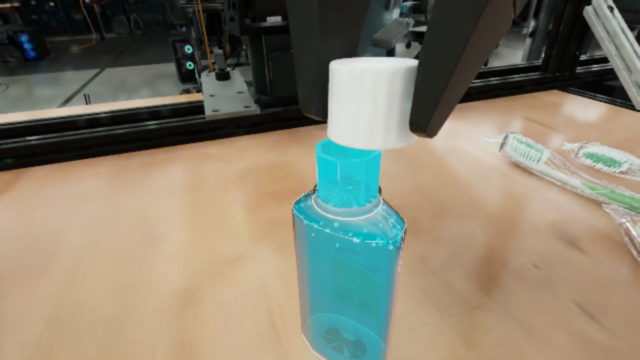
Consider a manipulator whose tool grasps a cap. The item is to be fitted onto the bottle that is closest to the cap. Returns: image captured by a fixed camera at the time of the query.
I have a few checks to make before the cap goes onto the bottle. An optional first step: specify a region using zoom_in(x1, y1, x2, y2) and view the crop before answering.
zoom_in(290, 20, 490, 220)
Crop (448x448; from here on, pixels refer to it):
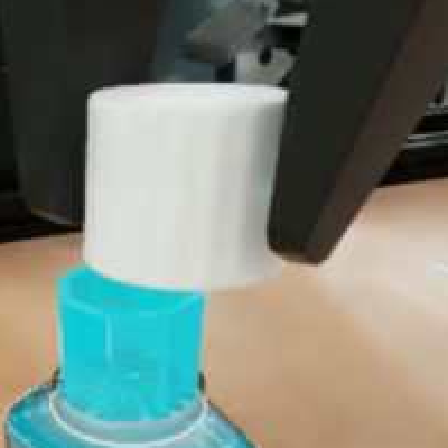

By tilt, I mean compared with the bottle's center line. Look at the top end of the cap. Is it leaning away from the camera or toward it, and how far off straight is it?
Away from the camera, 5.1 degrees

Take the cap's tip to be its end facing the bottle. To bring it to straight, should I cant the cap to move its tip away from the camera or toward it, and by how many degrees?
Tip away from the camera, 5.1°

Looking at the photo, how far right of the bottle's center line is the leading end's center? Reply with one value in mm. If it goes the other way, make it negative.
+6

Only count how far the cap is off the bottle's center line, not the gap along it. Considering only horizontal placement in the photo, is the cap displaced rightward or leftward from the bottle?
It's displaced rightward.

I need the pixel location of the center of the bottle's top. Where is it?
(128, 286)

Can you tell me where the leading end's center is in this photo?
(182, 257)

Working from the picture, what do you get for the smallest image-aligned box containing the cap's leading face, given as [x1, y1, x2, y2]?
[83, 231, 284, 292]

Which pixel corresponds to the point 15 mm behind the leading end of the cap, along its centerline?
(189, 124)

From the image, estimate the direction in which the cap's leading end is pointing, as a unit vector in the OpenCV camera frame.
[0.01, 0.90, 0.43]

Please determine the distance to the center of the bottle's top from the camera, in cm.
8.9 cm

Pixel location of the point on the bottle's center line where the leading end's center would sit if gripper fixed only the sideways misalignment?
(129, 257)

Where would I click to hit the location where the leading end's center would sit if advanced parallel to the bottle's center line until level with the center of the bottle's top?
(180, 287)
